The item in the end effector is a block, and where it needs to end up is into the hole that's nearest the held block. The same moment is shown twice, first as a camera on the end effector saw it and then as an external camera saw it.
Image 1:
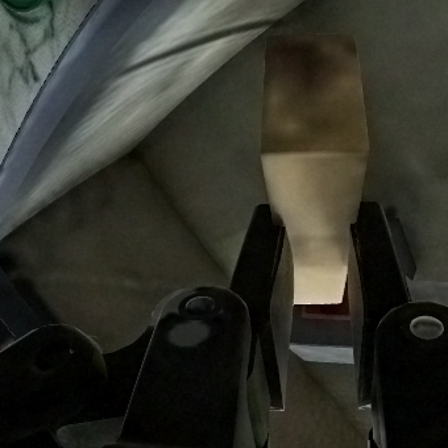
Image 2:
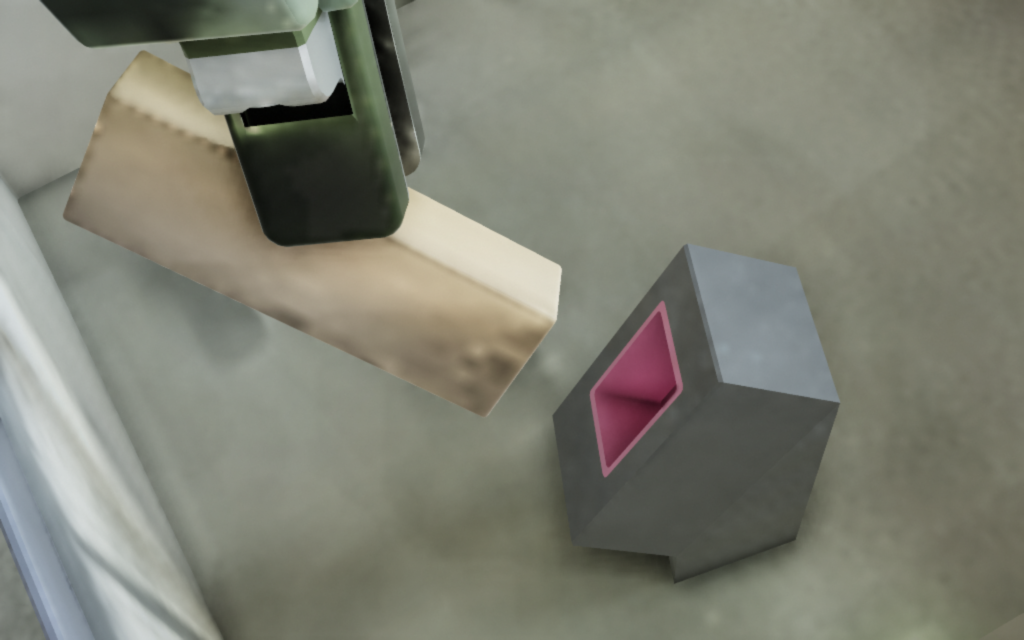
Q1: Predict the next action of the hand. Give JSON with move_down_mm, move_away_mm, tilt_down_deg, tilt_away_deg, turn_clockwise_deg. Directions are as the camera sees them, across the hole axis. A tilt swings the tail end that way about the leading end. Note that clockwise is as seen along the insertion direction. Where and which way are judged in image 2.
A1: {"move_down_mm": 4.9, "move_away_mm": 3.5, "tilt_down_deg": 15, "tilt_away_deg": -8, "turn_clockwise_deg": 9}

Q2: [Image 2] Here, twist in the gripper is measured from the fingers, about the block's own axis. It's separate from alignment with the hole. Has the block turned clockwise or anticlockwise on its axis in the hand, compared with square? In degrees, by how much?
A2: Anticlockwise, 2 deg

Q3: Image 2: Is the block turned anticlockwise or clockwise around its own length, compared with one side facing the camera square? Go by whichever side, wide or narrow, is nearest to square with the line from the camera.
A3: Clockwise
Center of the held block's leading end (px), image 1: [314, 264]
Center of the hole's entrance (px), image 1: [333, 279]
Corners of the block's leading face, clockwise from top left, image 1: [287, 227], [337, 225], [342, 304], [288, 306]
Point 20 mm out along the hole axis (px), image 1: [315, 252]
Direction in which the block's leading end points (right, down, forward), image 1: [0.01, 0.40, 0.92]
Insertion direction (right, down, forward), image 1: [0.29, 0.47, 0.83]
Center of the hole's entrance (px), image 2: [633, 391]
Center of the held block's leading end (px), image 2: [524, 343]
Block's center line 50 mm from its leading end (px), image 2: [248, 209]
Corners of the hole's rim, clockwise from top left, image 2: [659, 309], [678, 389], [607, 469], [593, 392]
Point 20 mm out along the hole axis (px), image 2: [530, 374]
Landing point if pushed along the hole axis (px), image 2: [647, 364]
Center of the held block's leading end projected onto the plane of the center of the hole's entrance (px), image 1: [335, 294]

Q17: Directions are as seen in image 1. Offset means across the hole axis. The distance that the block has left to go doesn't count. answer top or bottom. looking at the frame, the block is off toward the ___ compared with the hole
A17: bottom

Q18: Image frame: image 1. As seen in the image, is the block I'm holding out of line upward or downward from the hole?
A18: downward

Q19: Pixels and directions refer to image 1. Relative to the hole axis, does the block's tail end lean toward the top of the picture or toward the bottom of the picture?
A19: Down

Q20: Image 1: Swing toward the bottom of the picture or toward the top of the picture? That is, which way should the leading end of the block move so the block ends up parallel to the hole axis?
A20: Down

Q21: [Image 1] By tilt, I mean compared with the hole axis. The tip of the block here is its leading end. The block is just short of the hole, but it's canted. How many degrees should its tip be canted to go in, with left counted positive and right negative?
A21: -16°

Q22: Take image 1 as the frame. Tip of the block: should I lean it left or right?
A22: Right.
